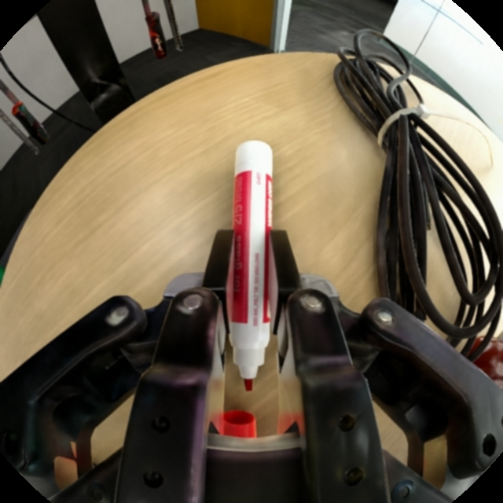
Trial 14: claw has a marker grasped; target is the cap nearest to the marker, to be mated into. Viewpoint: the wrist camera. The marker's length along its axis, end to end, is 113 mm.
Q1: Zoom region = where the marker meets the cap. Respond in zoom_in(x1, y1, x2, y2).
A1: zoom_in(180, 320, 310, 450)
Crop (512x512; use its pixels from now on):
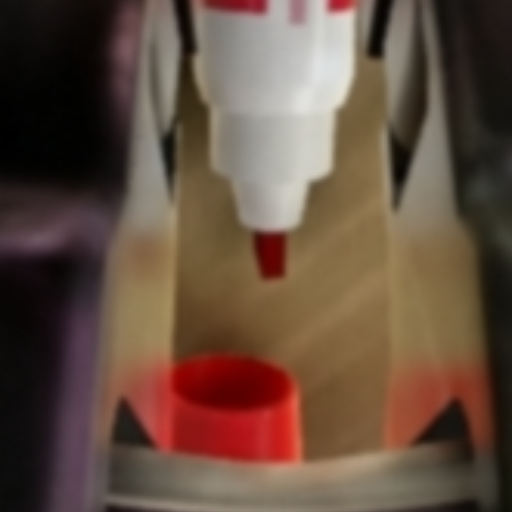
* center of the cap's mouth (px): (228, 382)
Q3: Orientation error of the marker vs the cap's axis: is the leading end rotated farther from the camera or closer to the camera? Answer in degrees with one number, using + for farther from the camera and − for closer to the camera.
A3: +3
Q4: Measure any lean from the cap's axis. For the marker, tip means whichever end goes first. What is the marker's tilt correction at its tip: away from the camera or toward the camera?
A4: The tip needs 3° toward the camera.
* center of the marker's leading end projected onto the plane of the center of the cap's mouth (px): (267, 391)
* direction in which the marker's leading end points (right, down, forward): [-0.02, 0.98, -0.20]
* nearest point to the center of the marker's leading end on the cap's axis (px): (230, 268)
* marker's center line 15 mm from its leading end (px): (273, 150)
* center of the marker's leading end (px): (270, 275)
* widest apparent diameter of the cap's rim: 121 px
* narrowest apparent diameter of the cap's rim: 53 px
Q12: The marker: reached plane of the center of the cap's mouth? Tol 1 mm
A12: no
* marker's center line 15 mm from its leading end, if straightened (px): (274, 149)
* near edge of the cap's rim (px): (227, 411)
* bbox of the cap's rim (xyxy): [168, 358, 290, 411]
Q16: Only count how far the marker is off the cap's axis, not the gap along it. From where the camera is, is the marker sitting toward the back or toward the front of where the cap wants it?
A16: front
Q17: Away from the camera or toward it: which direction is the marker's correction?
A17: Away from the camera.
